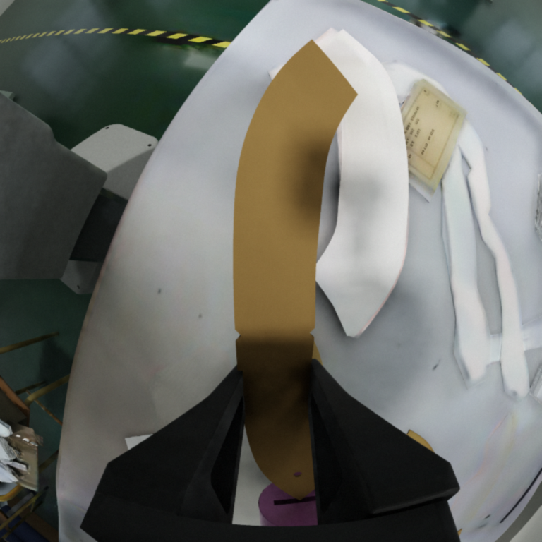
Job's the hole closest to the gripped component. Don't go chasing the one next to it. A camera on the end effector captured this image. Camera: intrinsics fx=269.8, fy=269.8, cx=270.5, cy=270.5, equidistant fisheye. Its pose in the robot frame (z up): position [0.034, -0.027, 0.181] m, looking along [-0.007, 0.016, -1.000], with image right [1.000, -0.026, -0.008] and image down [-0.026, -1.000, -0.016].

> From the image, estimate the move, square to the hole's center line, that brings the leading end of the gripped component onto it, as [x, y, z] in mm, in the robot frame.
[0.8, 0.0, -2.7]
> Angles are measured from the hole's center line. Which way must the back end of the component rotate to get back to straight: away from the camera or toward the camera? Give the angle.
Away from the camera, 11°
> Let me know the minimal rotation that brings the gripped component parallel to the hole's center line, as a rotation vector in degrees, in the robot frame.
[-11, 0, 1]
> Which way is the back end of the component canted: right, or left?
It's canted right.
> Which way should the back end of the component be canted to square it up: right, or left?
It should be canted left.
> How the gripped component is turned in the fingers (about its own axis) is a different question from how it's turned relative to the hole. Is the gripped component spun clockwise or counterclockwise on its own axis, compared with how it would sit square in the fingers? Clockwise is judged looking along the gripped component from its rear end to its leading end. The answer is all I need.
Counterclockwise
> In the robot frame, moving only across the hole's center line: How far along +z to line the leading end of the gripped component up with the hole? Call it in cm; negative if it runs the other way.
-0.27
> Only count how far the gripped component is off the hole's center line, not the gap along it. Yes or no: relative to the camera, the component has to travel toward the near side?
No
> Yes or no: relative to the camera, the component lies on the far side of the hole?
No
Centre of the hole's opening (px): (300, 500)
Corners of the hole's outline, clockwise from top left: (273, 500), (325, 494), (327, 498), (274, 505)
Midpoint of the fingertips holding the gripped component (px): (276, 372)
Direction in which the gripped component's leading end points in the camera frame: [0.00, 0.98, 0.18]
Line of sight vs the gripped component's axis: 31 deg
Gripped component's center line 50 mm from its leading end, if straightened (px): (301, 439)
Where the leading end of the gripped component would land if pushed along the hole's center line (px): (299, 503)
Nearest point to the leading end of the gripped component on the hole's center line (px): (300, 496)
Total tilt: 11 deg
